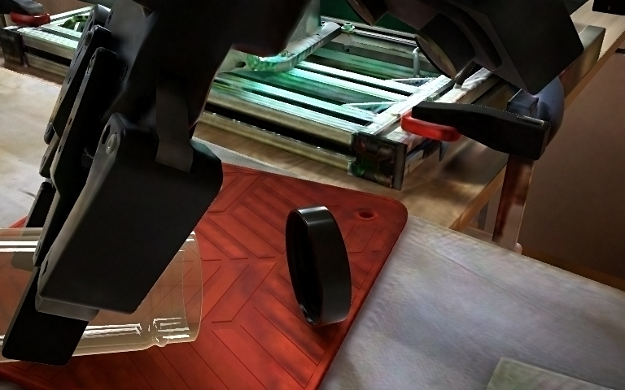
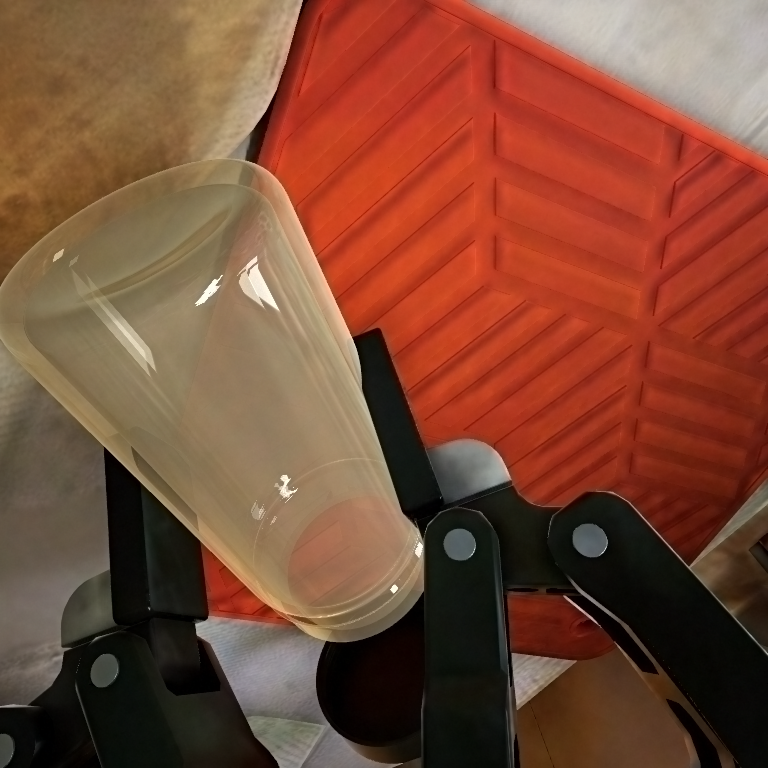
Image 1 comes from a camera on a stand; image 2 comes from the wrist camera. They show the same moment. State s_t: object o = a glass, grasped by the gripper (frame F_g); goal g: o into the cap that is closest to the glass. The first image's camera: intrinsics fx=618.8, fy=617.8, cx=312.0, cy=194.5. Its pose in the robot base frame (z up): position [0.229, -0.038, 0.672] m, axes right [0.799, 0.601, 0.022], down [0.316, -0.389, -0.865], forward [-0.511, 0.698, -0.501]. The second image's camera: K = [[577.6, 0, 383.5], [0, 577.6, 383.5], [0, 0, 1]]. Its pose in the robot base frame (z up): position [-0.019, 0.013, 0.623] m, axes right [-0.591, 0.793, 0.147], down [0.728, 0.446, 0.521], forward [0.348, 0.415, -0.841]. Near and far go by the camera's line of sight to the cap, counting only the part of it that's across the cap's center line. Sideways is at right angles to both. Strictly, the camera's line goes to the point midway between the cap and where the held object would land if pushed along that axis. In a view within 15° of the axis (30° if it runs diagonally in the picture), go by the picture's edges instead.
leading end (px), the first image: (191, 284)
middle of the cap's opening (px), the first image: (302, 267)
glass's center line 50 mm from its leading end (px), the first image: (56, 291)
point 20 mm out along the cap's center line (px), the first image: (255, 277)
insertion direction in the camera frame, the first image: [0.94, -0.15, 0.29]
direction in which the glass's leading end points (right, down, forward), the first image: [0.93, 0.00, 0.37]
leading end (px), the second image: (354, 557)
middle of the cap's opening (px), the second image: (389, 659)
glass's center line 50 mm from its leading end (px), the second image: (276, 444)
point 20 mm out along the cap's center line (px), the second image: (367, 623)
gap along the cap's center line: 45.2 mm
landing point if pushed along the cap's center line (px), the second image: (406, 647)
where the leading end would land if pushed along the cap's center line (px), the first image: (298, 263)

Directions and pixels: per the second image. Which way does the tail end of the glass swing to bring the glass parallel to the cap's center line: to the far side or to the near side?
far side

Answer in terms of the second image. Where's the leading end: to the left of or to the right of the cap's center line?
right

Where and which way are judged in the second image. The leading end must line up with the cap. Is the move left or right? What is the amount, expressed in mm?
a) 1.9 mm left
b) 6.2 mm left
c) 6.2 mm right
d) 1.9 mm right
b

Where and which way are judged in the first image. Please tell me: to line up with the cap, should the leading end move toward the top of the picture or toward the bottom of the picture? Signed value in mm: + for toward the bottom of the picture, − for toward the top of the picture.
2.1

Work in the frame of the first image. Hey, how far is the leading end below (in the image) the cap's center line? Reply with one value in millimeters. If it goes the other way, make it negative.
-2.1

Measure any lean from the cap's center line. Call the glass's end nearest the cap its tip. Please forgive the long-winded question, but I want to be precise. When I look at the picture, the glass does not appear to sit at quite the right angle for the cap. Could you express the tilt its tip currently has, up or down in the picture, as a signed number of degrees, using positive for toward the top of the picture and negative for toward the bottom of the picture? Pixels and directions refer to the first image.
-7.9°
